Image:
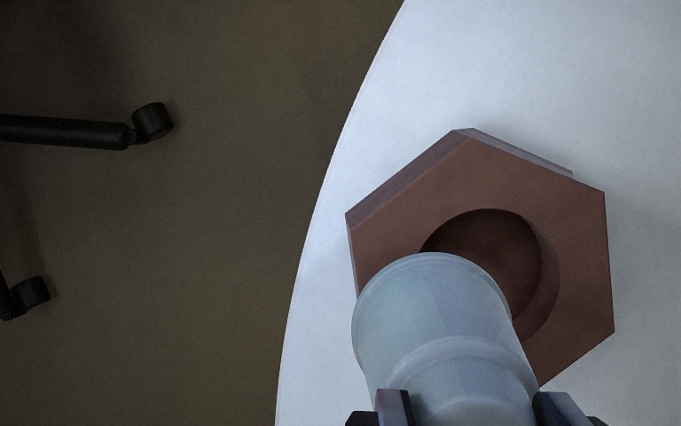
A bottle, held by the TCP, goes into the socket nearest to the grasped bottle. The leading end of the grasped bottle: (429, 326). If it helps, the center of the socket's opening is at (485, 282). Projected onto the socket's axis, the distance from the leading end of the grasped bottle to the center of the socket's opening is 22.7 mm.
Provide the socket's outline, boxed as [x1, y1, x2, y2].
[411, 208, 559, 354]
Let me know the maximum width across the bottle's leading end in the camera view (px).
158
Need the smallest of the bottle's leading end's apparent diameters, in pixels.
146
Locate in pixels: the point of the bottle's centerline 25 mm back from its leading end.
(442, 364)
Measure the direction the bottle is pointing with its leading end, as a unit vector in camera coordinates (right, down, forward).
[-0.02, -0.24, 0.97]
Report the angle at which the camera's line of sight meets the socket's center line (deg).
21
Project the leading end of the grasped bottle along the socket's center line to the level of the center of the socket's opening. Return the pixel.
(417, 303)
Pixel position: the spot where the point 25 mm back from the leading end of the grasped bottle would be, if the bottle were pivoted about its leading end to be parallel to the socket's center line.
(446, 358)
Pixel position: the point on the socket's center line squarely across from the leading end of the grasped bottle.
(504, 303)
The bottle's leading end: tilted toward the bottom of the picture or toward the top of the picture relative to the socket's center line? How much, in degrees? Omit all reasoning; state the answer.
4° up
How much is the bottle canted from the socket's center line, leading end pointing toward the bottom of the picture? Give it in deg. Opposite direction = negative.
-4
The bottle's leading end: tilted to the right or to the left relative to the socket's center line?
right
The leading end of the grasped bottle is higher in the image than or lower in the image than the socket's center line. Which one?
lower
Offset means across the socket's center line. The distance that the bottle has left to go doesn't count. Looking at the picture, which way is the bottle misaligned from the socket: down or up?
Down
